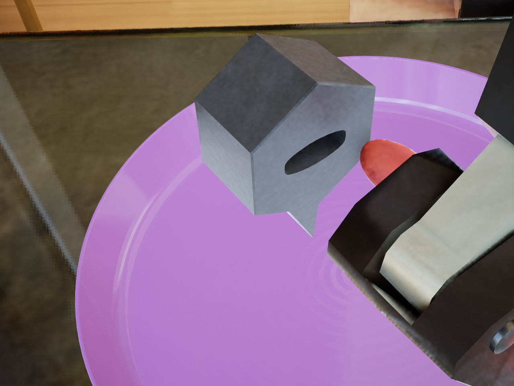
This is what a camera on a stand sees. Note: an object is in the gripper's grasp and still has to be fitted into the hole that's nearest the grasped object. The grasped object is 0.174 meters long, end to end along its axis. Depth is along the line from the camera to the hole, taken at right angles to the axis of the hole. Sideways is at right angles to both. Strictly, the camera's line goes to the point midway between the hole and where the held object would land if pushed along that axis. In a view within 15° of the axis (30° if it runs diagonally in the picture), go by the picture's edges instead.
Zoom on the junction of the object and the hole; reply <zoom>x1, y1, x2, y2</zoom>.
<zoom>260, 0, 490, 230</zoom>
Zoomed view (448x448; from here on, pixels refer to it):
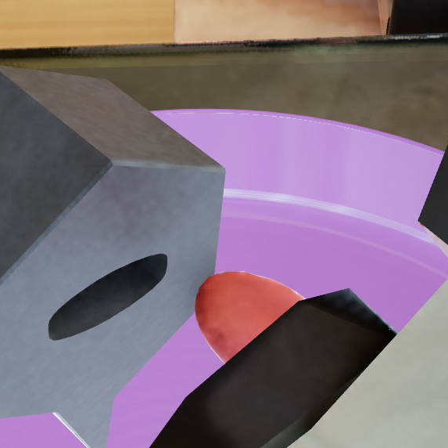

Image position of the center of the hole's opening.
[108, 296]

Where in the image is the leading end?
[209, 278]

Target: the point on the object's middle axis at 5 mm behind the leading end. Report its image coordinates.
[229, 297]

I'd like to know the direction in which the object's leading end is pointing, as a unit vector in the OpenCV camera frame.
[-0.58, -0.65, 0.48]

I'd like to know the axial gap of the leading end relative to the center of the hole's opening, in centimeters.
0.87 cm

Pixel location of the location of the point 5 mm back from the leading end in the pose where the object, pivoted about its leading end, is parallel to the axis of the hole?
[230, 295]

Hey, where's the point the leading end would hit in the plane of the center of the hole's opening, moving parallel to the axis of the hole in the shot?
[173, 248]

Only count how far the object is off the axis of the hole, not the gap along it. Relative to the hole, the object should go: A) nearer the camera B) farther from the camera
A

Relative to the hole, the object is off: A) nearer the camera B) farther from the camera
B

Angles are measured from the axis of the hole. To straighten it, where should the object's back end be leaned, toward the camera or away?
It should be leaned toward the camera.

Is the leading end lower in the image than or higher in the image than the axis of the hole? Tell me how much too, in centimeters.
Higher, 1.28 cm

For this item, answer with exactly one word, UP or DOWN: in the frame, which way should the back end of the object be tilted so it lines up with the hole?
UP

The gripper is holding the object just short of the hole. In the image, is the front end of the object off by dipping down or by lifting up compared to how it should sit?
up

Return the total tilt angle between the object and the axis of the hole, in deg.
5.7°
